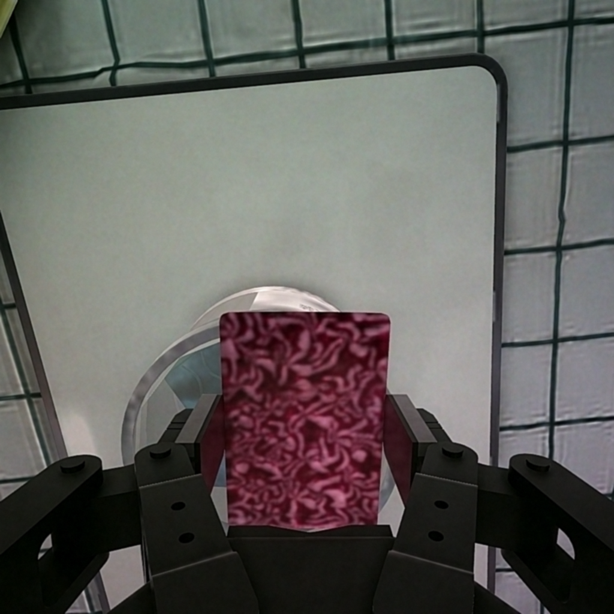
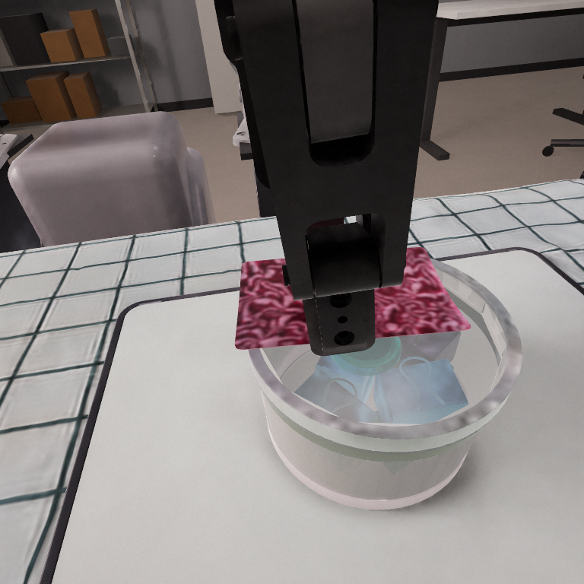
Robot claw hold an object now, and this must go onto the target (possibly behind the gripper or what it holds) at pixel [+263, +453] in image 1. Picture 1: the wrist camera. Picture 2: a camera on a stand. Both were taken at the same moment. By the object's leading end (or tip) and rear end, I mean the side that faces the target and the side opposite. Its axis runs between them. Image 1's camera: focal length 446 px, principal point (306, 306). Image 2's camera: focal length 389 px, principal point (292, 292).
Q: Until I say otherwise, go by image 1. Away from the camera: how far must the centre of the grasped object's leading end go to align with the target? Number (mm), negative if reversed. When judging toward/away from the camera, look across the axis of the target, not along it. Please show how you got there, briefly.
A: Image 1: leading end at (302, 427), target at (263, 453)
Image 2: leading end at (342, 297), target at (375, 319)
Let g be the gap along the axis, d the offset away from image 1's camera, and s the offset to the right in image 1
s ≈ 13.6 mm
In image 1 it looks -10.0 mm out along the axis: 0.56 g + 0.83 d - 0.06 s = -10.0
In image 2 it looks -14.6 mm across the axis (right is positive): 0.97 d - 0.23 s = -14.6
Solving: g = 1.1 mm, d = -11.8 mm
Answer: 11.8
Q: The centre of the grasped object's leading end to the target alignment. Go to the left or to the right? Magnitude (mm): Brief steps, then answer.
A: Leading end at (302, 427), target at (263, 453)
Gap along the axis ≈ 0.9 mm
Pushed straight on, it lands at (302, 426)
Its miss has a component of 37.5 px to the right
Scale that way ≈ 2.77 px/mm
Offset = 37.5 / 2.77 = 13.5 mm
Answer: left, 13.5 mm
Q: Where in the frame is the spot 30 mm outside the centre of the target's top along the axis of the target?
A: (256, 511)
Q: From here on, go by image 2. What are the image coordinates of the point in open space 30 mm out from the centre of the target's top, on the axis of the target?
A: (382, 255)
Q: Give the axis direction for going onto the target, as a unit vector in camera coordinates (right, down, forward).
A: [0.06, 0.78, 0.62]
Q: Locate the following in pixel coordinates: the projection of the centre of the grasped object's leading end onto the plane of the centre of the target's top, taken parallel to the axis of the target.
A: (342, 298)
